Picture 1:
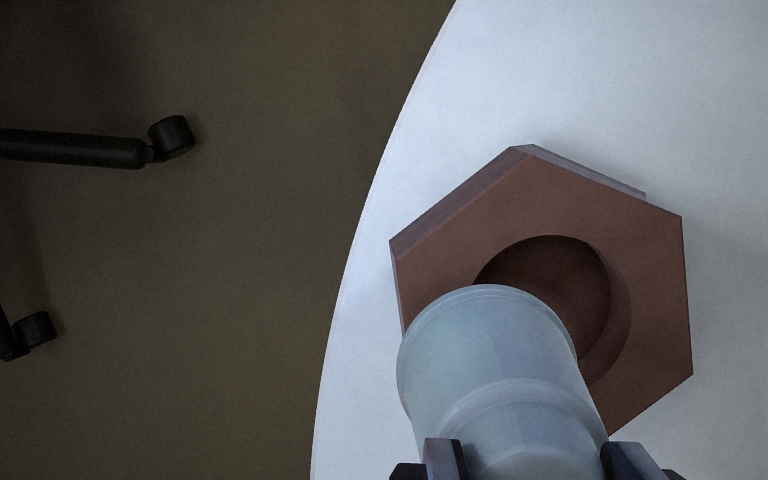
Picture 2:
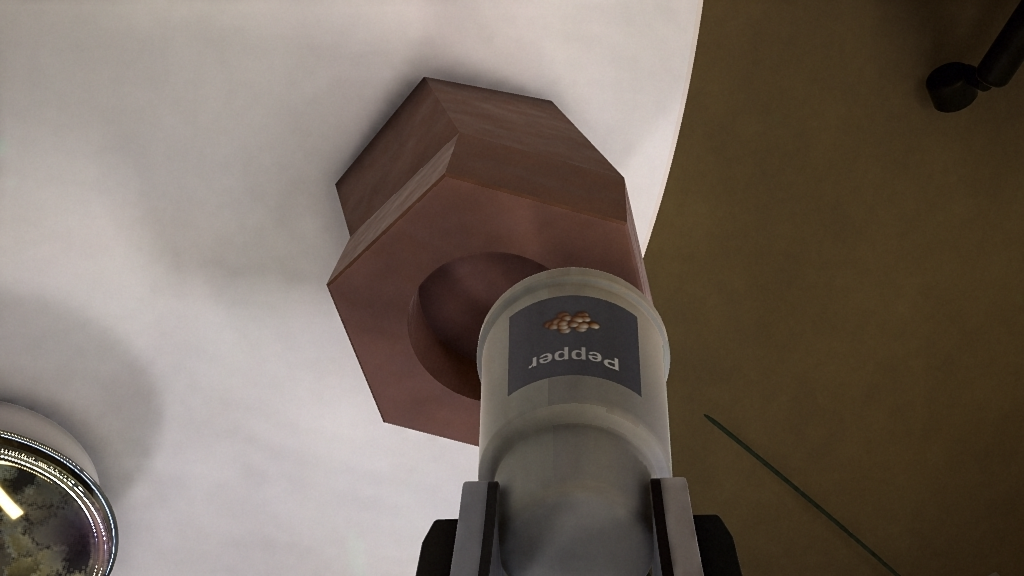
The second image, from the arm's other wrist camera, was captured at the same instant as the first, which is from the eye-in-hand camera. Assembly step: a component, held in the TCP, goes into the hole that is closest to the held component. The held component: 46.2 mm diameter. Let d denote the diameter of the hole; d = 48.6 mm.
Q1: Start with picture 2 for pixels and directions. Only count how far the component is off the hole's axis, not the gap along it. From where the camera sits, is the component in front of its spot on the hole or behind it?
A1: in front

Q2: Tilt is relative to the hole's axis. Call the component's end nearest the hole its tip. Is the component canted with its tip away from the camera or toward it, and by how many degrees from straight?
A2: Tip away from the camera, 4°

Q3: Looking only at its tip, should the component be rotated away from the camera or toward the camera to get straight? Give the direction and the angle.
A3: Toward the camera, 4°

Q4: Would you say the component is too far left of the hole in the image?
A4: No
